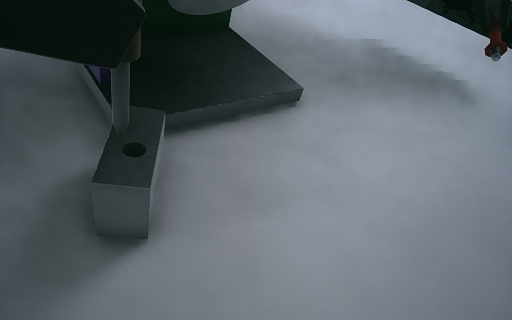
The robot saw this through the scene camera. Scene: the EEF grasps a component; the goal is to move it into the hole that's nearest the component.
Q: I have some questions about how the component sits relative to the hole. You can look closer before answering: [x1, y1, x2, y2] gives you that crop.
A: [70, 50, 200, 180]
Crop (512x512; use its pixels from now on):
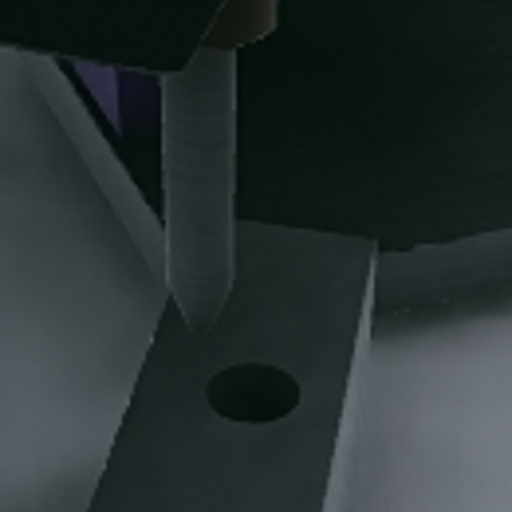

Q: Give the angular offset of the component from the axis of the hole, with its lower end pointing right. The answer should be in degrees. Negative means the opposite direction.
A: -1

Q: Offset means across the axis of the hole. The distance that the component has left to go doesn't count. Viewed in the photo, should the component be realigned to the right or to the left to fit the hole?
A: Right

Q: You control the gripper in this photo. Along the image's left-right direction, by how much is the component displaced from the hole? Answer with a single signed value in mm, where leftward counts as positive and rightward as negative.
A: +5.0 mm
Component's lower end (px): [200, 328]
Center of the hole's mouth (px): [253, 392]
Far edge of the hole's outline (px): [252, 363]
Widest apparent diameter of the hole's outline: 94 px
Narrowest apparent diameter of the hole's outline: 59 px
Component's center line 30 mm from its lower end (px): [198, 62]
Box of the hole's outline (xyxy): [206, 363, 300, 423]
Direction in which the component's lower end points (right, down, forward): [-0.26, 0.71, 0.65]
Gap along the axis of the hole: 7.8 mm
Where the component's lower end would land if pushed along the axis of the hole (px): [202, 386]
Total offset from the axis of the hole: 5.2 mm
